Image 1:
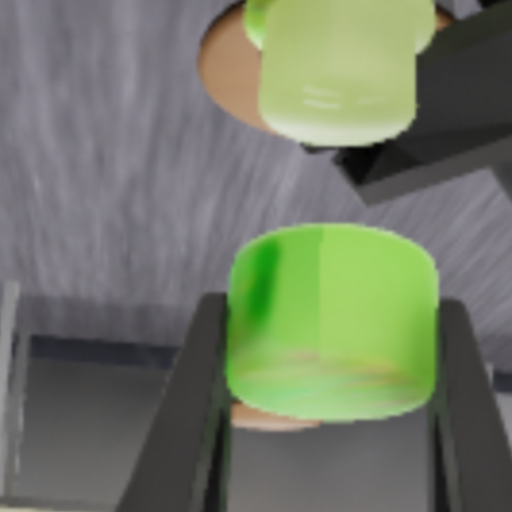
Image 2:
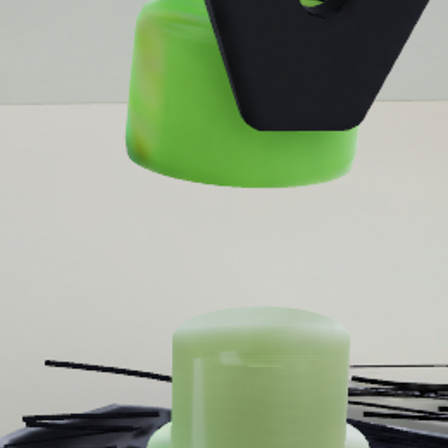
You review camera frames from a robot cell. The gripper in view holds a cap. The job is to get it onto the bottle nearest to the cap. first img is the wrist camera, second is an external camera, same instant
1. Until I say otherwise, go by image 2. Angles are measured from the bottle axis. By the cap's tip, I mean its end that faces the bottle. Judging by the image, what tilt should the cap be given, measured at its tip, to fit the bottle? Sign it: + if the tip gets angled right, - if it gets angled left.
4°
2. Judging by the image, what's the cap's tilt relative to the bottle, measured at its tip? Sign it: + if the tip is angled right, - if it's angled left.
-4°
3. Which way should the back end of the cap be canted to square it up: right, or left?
It should be canted left.
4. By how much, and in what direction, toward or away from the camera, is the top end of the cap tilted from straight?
2° away from the camera
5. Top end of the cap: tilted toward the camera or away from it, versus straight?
Away
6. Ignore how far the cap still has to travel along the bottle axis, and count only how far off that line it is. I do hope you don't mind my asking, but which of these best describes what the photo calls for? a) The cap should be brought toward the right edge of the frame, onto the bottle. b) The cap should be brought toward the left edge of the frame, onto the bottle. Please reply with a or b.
a
